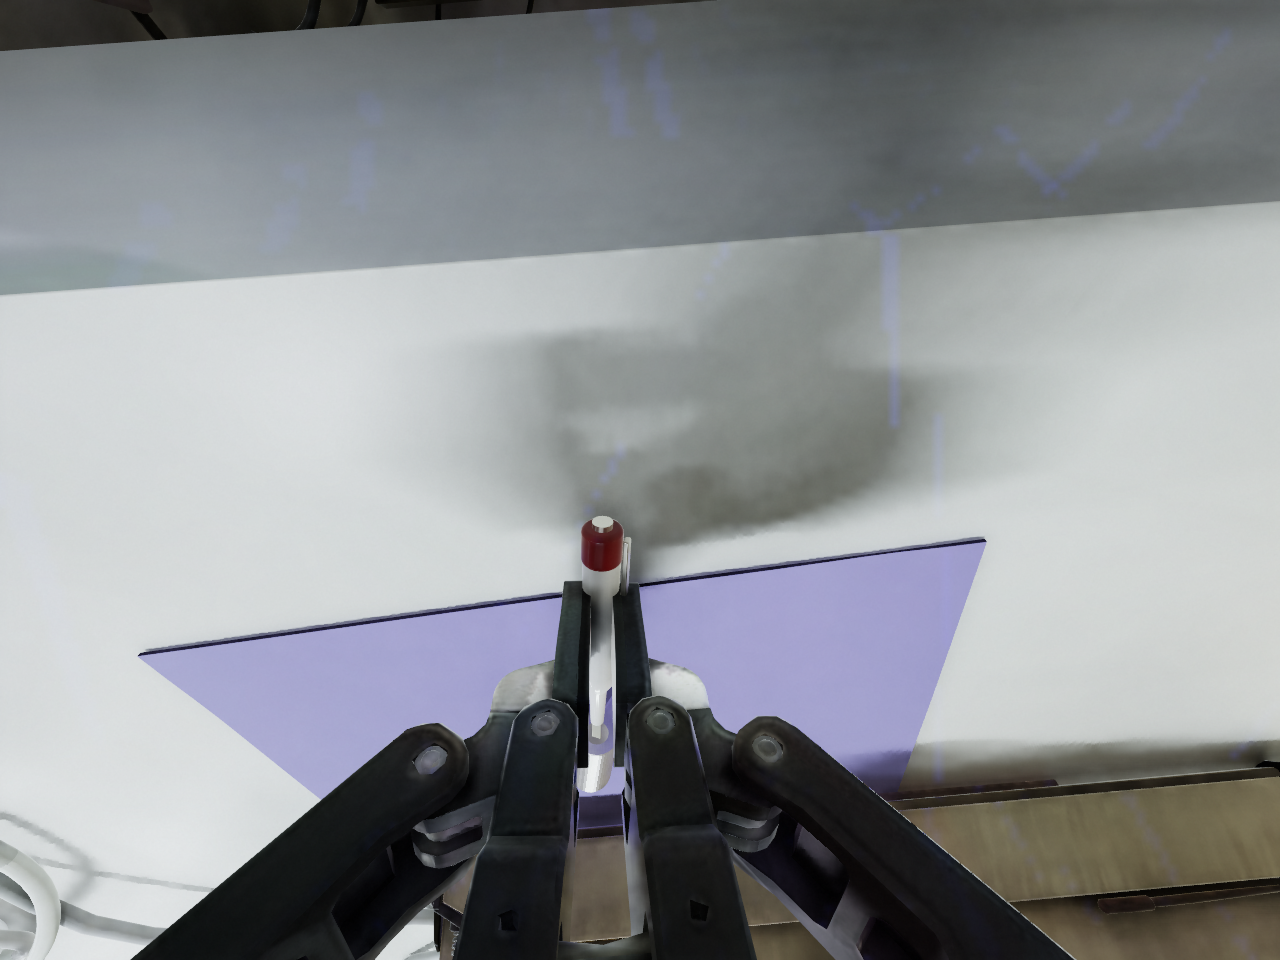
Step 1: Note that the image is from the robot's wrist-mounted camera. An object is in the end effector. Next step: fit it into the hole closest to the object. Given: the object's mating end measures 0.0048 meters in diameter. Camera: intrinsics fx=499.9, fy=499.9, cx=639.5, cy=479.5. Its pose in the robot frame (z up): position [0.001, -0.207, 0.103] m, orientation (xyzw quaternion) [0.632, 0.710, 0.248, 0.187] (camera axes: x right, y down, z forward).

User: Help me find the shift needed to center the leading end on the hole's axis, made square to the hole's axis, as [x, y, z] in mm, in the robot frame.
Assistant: [0.0, 0.7, -5.8]
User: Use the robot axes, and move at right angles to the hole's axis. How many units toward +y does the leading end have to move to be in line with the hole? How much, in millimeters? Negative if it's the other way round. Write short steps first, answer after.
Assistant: Move to the right ≈ -0.1 mm, along [0.00, 0.99, 0.14]
Move away from the viewer ≈ 5.9 mm, along [0.00, 0.14, -0.99]
y: -0.1 × 0.99 + 5.9 × 0.14 = 0.7 mm
So: 0.7
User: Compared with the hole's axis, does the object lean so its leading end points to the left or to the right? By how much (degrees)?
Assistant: right, 5 degrees
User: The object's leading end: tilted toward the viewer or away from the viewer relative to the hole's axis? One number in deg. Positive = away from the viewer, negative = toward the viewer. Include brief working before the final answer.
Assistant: If it were straight, the object would be seen about 27° from end-on
It's seen about 34° from end-on
Its rear end leans 34 - 27 = 7° away from the viewer, so its leading end points toward the viewer
So: -7
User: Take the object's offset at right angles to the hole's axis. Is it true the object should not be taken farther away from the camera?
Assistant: No
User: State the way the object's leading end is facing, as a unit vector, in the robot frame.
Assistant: [0.99, 0.06, 0.13]
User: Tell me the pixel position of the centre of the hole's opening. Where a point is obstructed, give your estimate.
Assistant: (597, 732)
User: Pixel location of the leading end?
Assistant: (596, 736)
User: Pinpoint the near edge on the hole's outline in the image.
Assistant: (595, 744)
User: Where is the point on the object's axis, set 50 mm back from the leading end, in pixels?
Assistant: (600, 615)
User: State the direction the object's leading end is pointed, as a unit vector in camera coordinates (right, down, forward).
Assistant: [-0.06, 0.88, 0.48]
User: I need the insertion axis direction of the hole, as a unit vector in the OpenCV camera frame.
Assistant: [-0.13, 0.80, 0.58]
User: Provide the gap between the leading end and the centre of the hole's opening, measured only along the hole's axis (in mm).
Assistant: 9.3 mm
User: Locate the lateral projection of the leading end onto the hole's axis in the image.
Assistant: (599, 717)
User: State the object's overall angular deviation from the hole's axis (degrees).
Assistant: 8 degrees
